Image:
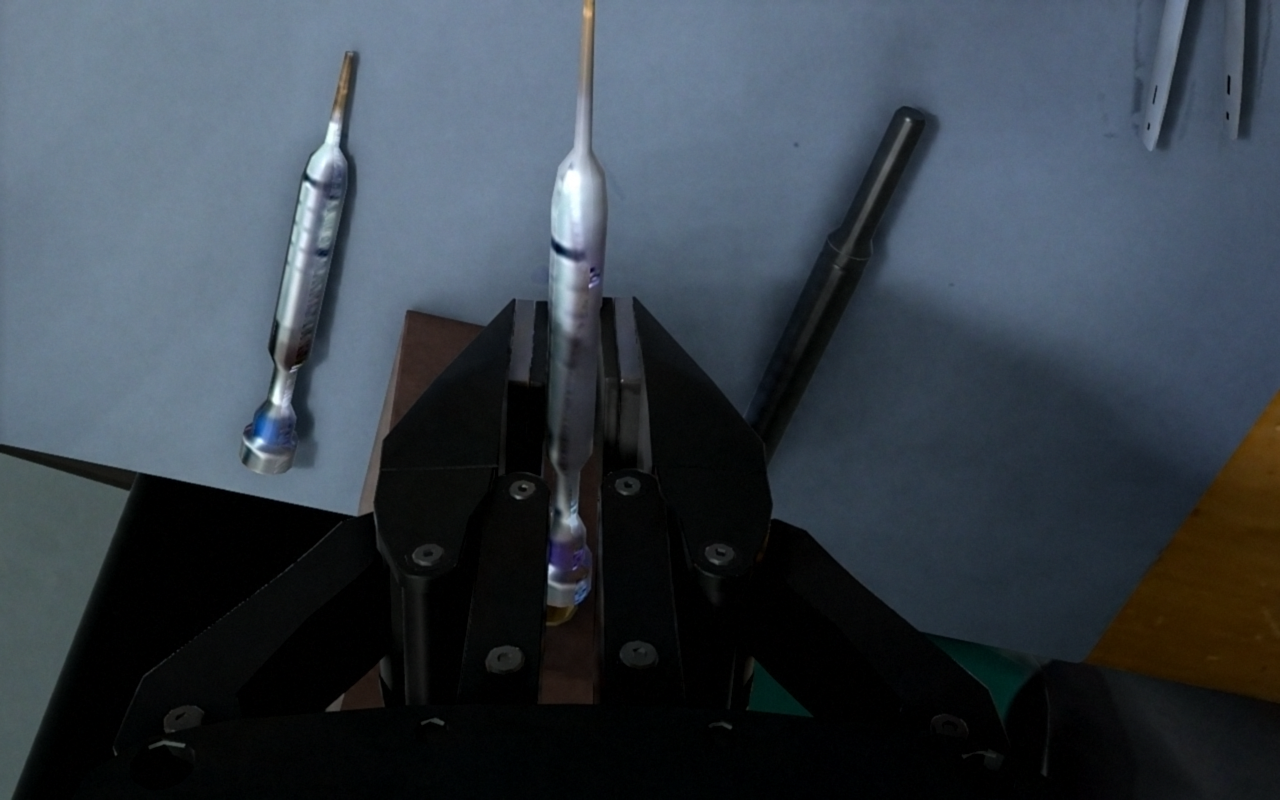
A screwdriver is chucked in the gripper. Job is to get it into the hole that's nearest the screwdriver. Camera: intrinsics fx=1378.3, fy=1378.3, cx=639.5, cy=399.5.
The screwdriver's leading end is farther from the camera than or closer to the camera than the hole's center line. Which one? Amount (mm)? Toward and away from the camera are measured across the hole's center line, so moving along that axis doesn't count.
farther, 1 mm
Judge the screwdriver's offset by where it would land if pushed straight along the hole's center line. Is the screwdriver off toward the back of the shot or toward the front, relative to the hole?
Toward the back
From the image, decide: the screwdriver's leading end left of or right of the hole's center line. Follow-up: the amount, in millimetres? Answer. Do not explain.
right, 3 mm
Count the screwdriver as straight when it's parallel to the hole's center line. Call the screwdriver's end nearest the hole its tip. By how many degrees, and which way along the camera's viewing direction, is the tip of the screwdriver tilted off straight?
9° away from the camera
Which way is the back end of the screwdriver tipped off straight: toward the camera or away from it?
The back end is tipped toward the camera.
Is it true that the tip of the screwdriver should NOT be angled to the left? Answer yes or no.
no
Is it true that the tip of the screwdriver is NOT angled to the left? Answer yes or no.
yes
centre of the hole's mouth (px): (539, 594)
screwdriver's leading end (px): (561, 583)
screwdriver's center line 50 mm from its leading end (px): (570, 374)
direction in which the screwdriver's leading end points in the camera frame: [-0.07, 0.72, 0.69]
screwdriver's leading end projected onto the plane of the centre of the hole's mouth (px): (555, 597)
